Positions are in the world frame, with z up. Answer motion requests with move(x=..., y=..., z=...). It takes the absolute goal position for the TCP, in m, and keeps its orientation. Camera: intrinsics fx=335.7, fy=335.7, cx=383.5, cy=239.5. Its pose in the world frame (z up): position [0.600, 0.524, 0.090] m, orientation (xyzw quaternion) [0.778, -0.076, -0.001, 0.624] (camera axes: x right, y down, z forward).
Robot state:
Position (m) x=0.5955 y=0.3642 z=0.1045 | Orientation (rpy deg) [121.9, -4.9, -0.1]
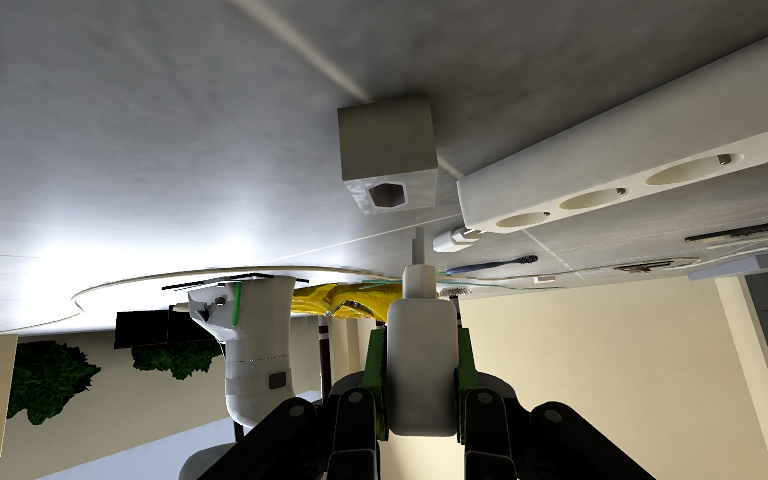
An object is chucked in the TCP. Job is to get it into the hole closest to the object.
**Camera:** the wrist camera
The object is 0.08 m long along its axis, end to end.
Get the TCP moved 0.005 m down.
move(x=0.5955, y=0.3642, z=0.0995)
